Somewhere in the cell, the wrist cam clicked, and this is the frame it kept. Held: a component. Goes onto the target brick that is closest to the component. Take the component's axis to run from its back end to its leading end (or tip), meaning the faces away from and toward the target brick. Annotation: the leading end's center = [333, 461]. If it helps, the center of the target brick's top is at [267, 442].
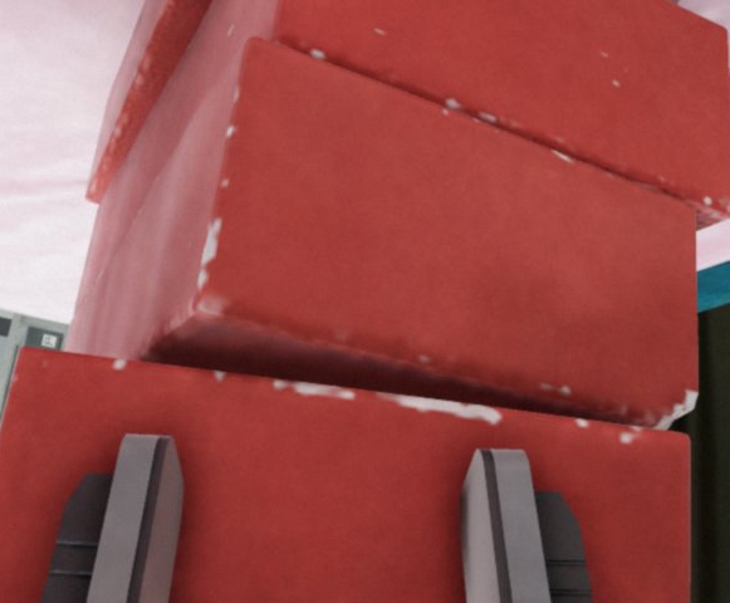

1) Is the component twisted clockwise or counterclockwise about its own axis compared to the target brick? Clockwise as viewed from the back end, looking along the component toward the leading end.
counterclockwise

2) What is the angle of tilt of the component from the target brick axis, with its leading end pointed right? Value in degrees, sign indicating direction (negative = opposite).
0

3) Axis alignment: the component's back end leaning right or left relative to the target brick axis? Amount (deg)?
0°

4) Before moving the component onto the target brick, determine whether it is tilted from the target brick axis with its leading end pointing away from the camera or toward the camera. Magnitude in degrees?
toward, 1°

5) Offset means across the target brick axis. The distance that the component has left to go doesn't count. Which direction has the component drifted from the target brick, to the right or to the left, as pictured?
It has drifted to the right.

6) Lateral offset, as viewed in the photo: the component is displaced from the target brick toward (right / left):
Right

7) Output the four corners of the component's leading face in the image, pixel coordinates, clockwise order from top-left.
[11, 341], [703, 432], [458, 508], [192, 472]

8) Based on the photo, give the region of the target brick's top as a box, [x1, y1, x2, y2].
[43, 311, 718, 487]

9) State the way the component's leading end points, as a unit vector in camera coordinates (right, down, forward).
[0.13, -0.95, 0.29]

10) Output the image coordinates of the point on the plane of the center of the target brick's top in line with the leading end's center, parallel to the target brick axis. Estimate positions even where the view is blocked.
[334, 451]

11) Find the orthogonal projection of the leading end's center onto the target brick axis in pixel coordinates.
[265, 452]

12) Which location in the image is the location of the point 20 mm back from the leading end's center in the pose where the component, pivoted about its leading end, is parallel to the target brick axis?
[325, 528]
